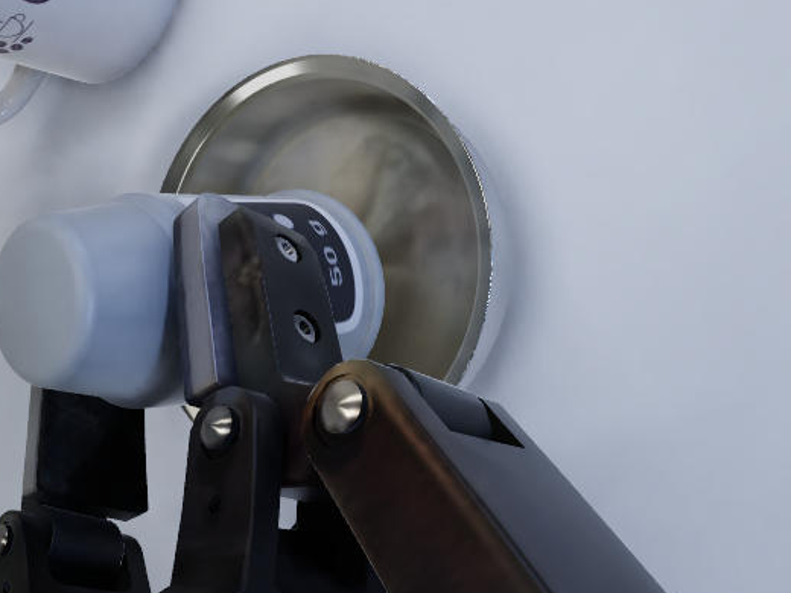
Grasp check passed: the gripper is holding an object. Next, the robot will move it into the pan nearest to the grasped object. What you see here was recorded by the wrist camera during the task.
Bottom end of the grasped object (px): x=298, y=293
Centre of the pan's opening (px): x=290, y=265
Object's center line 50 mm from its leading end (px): x=126, y=301
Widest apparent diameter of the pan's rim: 412 px
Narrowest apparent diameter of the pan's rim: 334 px
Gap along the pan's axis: 3 mm
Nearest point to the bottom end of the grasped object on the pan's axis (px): x=283, y=264
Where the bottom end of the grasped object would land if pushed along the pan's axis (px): x=305, y=293
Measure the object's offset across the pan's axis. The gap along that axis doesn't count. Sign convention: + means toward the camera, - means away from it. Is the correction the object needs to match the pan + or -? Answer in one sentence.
The correction is -.
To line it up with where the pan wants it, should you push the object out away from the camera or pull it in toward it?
Push out
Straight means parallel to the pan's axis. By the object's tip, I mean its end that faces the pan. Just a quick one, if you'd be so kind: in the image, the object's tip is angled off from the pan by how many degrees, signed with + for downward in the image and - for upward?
-2°
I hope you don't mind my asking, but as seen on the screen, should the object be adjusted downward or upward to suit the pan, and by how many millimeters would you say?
Upward, 6 mm
